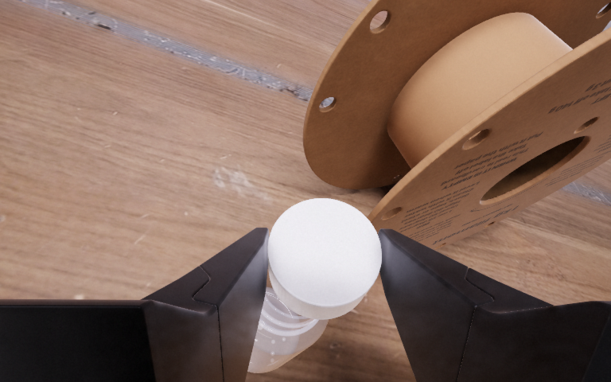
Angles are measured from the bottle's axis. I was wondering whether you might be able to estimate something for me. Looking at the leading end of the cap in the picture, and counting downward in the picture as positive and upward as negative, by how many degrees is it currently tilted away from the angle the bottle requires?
-5°
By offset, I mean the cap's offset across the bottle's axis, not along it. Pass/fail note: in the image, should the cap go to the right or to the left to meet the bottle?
To the left
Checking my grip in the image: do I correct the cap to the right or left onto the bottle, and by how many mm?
Left, 6 mm
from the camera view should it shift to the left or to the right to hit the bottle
to the left
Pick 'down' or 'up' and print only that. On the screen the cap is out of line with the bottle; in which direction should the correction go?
down
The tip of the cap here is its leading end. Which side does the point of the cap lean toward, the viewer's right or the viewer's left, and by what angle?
The viewer's right, 14°
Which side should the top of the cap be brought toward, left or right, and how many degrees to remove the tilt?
Right, 14°
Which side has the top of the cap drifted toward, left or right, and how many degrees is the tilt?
Left, 14°
